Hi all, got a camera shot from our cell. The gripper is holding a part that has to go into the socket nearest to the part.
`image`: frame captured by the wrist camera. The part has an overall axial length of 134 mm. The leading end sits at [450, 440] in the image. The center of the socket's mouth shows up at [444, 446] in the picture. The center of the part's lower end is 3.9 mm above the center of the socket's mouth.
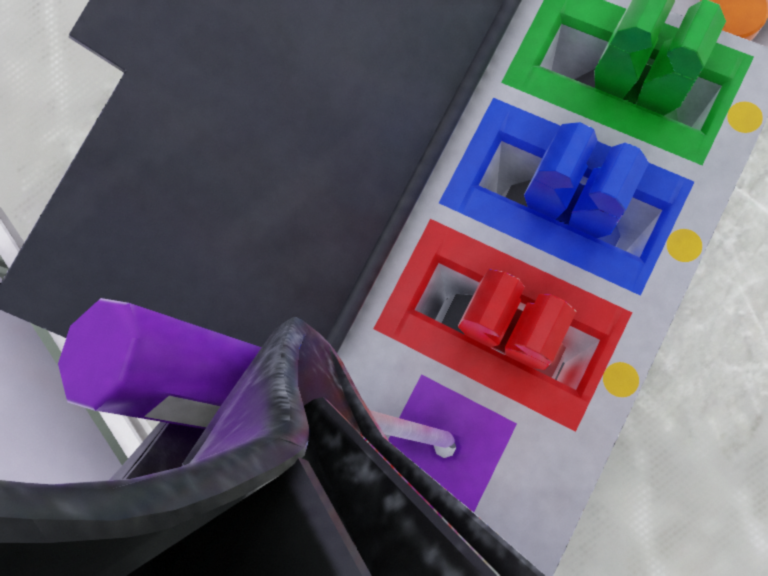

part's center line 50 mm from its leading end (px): [369, 420]
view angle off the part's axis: 25°
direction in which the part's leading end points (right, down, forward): [0.49, 0.28, 0.82]
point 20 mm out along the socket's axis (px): [441, 449]
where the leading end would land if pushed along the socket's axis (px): [451, 440]
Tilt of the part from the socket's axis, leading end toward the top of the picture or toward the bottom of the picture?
down
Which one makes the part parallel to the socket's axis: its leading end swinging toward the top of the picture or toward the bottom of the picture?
up
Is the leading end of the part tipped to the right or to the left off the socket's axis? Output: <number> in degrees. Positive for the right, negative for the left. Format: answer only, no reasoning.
+22
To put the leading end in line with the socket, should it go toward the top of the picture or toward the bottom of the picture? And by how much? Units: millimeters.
down, 2.0 mm
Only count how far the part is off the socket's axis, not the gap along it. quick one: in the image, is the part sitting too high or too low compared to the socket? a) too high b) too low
a
